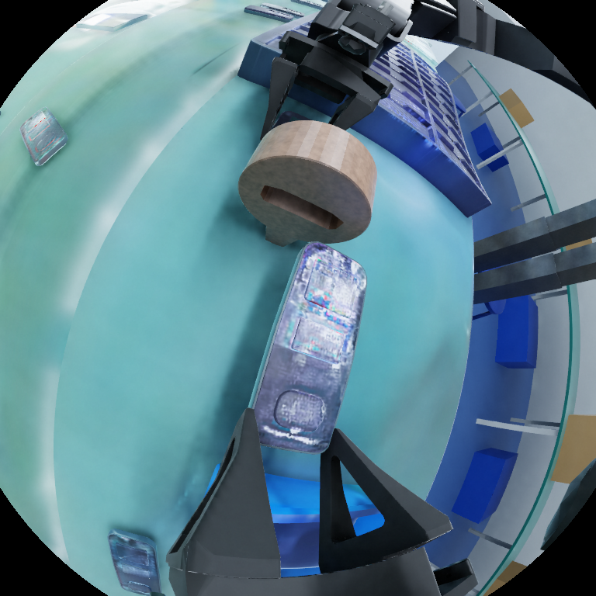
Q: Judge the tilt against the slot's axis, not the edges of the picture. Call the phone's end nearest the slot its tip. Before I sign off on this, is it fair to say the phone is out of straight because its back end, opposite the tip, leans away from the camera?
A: No
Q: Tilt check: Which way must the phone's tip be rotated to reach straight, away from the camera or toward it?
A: The tip must be rotated 7° toward the camera.
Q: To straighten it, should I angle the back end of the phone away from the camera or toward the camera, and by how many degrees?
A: Away from the camera, 7 degrees
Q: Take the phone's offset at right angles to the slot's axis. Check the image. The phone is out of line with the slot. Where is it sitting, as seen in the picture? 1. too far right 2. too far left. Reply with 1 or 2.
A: 1
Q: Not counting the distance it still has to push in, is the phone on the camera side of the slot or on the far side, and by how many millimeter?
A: On the far side, 16 mm.
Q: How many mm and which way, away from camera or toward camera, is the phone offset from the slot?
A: 16 mm away from the camera.
